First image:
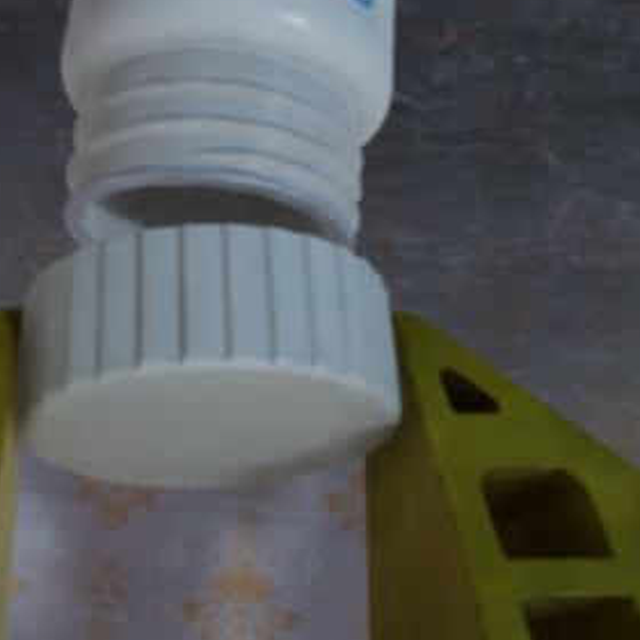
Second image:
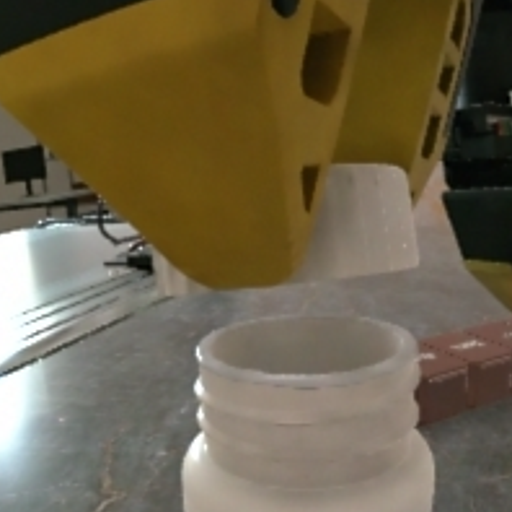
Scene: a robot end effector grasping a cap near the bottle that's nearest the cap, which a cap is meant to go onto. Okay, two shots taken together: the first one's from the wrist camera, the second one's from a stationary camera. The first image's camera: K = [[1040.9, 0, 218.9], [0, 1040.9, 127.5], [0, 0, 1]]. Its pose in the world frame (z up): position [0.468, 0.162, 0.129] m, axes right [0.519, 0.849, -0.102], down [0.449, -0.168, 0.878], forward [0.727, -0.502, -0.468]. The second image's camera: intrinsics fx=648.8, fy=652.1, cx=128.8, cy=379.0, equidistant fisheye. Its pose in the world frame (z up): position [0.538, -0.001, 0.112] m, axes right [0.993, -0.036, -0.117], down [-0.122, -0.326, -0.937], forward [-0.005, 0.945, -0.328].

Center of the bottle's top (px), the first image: (207, 239)
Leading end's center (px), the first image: (206, 310)
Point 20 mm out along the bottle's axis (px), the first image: (188, 402)
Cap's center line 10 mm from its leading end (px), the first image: (209, 394)
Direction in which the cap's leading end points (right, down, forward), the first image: [-0.03, -0.83, 0.56]
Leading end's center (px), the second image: (288, 278)
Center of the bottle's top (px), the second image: (305, 341)
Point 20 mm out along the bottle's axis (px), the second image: (299, 215)
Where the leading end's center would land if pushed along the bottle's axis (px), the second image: (291, 338)
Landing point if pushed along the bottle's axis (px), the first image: (215, 231)
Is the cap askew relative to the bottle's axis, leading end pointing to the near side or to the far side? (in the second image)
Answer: Near side
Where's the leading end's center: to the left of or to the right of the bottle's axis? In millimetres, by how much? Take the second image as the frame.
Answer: 2.4 mm left
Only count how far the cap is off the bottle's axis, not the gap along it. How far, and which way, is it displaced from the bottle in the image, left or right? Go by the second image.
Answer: 2.4 mm left
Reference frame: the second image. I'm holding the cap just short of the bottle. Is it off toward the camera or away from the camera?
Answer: It's off away from the camera.
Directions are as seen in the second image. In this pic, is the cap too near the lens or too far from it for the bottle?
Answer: Too far
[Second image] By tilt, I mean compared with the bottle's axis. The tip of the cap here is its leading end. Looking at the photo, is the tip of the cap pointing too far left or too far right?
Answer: It's pointing too far right.
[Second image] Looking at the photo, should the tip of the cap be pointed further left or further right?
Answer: It should be pointed further left.
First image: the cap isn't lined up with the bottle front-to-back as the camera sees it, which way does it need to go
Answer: back, away from the camera
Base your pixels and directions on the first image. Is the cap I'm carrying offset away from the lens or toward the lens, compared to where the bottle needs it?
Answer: It's offset toward the lens.
